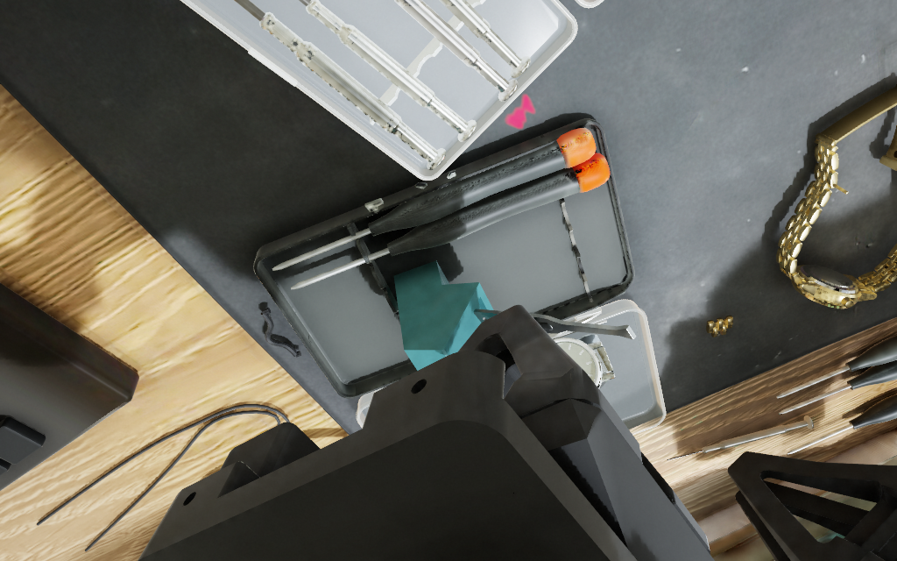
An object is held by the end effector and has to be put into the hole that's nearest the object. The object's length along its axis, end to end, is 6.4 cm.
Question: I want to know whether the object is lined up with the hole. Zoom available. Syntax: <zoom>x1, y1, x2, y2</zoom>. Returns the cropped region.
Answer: <zoom>420, 270, 520, 370</zoom>
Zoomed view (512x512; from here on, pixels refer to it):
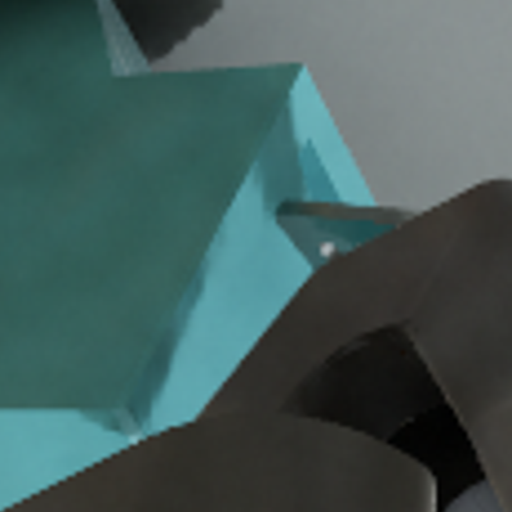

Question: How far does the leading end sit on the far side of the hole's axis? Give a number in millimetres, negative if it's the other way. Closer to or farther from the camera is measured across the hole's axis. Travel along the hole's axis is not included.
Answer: -5.5

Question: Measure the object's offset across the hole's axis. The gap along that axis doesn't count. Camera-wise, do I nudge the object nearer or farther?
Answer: farther

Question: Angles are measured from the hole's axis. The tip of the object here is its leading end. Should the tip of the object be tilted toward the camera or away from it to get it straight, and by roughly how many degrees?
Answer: Toward the camera, 24°

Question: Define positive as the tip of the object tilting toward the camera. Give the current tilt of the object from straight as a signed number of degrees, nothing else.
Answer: -24

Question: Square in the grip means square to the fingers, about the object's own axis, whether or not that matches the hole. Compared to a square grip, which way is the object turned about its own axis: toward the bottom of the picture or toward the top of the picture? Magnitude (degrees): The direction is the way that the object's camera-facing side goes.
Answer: 0°

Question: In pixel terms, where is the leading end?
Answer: (301, 244)

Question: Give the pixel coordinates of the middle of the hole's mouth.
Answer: (325, 199)

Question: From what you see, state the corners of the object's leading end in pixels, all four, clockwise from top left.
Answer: (276, 198), (337, 275), (326, 289), (264, 212)

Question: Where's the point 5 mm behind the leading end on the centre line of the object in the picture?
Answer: (347, 248)

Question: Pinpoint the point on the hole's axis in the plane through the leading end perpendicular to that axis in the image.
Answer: (343, 198)

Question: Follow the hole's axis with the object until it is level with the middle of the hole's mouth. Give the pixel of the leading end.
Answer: (283, 244)

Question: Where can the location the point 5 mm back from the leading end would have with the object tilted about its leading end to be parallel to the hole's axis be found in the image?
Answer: (369, 242)
